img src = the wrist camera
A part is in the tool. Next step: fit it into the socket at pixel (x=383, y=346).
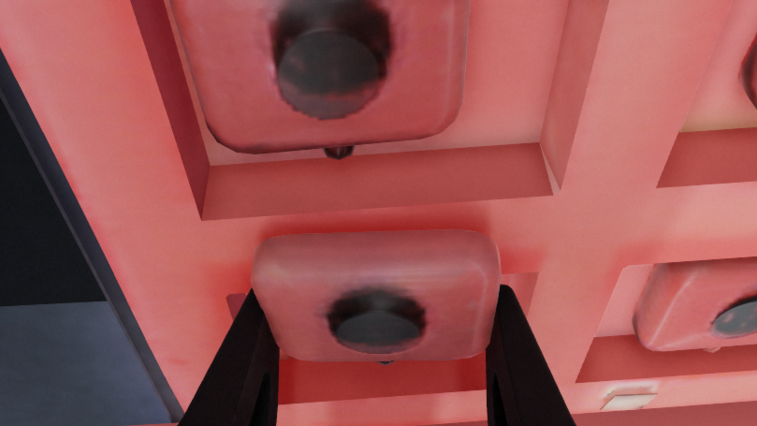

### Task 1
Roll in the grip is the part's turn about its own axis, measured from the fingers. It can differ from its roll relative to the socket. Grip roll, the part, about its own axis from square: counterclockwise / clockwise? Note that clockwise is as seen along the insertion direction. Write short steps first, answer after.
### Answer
Across its leading end, its midline runs from x=266, y=284 to x=494, y=279
Square in the fingers, that would run from x=265, y=282 to x=494, y=282
So it's rolled about 3° counterclockwise
Answer: Counterclockwise
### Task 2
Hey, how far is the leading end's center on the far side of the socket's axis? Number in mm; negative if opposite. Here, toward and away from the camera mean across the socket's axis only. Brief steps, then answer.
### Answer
Leading end at x=379, y=282, socket at x=383, y=346
Gap along the axis ≈ 5.9 mm
Pushed straight in, it lands at x=376, y=256
Its miss has a component of 89.6 px closer to the camera
Scale that way ≈ 2.78 px/mm
Offset = 89.6 / 2.78 = 32.2 mm
Answer: -32.2
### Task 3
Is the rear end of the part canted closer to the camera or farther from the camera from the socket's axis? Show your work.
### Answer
If it were straight, the part would be seen about 54° from end-on
It's seen about 59° from end-on
Its rear end leans 59 - 54 = 5° farther from the camera, so its leading end points closer to the camera
Answer: Farther
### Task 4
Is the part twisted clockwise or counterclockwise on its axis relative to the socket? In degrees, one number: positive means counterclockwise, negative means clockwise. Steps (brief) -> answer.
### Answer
Across its leading end, its midline runs from x=266, y=284 to x=494, y=279
Matched to the socket, that would run from x=265, y=281 to x=494, y=283
So it's rolled about 4° counterclockwise
Answer: 4
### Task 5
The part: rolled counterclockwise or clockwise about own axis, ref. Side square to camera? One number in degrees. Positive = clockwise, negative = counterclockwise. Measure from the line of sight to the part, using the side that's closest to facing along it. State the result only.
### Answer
-5
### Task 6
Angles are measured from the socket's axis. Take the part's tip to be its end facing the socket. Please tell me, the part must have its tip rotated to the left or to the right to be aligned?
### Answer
To the left.
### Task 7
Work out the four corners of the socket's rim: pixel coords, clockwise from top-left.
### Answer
x=223, y=293, x=540, y=271, x=508, y=387, x=259, y=405
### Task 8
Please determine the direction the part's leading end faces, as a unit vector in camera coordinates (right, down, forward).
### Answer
[0.03, -0.85, 0.53]
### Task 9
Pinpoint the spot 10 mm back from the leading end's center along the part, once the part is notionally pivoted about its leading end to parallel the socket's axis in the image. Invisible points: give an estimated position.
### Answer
x=383, y=328
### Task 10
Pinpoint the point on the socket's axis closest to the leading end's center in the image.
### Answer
x=385, y=369
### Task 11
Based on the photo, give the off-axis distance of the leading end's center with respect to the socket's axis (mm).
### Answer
32.2
